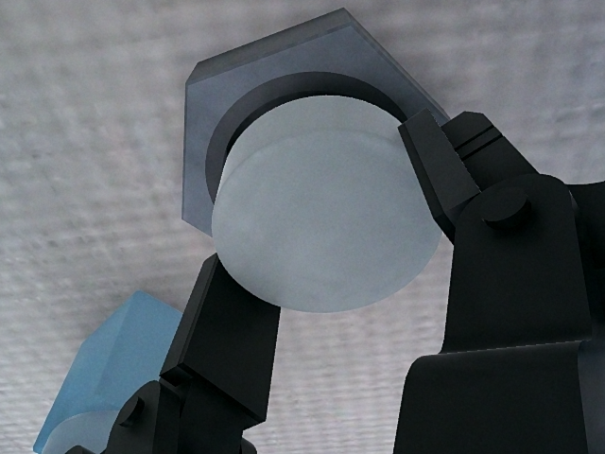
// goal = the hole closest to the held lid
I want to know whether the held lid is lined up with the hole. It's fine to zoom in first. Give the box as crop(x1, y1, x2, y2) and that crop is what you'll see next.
crop(160, 0, 520, 360)
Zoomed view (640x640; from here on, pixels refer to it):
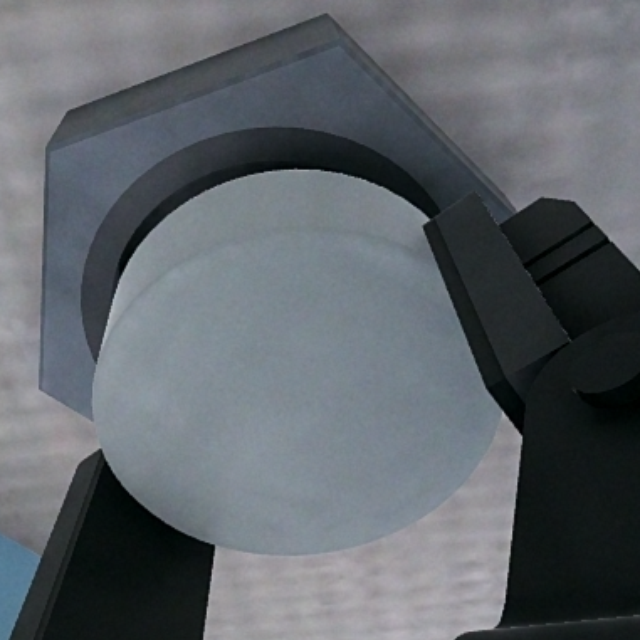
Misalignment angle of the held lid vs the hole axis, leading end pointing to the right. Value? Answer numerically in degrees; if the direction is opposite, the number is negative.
0
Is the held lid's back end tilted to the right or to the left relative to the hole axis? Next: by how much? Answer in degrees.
0°
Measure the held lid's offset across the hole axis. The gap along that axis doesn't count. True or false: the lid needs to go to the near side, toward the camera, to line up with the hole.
False
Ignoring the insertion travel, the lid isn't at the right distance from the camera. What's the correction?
Move it farther from the camera.
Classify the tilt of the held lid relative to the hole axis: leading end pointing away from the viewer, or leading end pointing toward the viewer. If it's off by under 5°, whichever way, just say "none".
none
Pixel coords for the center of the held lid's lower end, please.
(290, 341)
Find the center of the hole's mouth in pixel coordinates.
(272, 319)
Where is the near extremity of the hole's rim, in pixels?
(256, 161)
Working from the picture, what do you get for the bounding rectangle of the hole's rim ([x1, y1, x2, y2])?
[110, 162, 433, 441]
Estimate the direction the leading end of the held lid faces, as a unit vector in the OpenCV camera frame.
[-0.02, -0.62, 0.79]
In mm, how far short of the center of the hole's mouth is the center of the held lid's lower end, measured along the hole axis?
18.1 mm
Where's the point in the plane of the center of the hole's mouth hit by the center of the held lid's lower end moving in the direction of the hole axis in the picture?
(283, 281)
